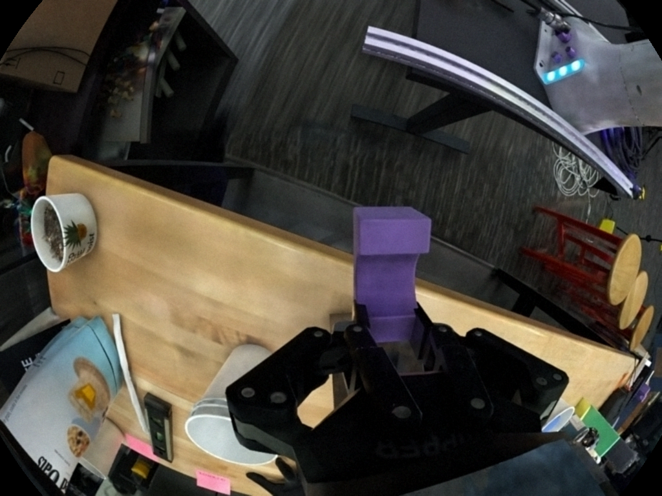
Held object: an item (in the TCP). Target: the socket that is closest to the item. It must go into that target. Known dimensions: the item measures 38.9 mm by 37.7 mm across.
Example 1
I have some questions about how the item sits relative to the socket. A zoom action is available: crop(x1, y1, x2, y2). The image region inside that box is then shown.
crop(210, 140, 540, 470)
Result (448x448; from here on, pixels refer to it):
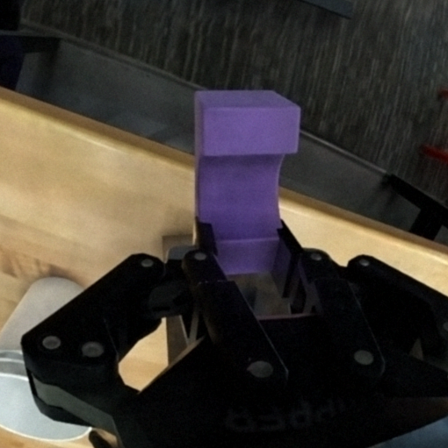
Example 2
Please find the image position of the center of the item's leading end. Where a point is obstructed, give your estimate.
(235,250)
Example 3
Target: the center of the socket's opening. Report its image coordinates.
(228,314)
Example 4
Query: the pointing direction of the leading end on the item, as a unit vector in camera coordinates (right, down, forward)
[0.03, 0.95, 0.31]
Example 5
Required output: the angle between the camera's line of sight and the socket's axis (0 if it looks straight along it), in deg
47°
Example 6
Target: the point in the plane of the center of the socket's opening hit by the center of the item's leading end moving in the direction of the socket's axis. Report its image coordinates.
(232,296)
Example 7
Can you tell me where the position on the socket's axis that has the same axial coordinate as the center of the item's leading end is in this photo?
(231,267)
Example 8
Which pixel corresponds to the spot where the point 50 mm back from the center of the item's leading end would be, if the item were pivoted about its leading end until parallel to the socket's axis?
(238,153)
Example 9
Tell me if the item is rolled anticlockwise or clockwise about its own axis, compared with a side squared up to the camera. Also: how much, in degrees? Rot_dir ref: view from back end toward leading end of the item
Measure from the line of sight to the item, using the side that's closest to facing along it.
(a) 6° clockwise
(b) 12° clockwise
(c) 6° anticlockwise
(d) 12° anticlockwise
d
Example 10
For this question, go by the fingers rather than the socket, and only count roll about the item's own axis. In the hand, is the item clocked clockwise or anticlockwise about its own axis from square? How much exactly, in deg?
anticlockwise, 2°
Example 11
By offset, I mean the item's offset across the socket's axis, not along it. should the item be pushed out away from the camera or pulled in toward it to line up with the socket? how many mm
pulled in toward the camera, 14.1 mm
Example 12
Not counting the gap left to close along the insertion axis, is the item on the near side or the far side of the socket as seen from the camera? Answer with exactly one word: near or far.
far
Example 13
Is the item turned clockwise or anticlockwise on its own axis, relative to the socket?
clockwise
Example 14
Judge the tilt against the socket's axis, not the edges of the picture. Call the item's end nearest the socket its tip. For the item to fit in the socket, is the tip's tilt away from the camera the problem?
Yes
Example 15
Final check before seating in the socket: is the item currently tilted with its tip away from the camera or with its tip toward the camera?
It is tilted with its tip 2° away from the camera.
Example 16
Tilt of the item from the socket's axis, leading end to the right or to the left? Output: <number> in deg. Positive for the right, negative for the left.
-1
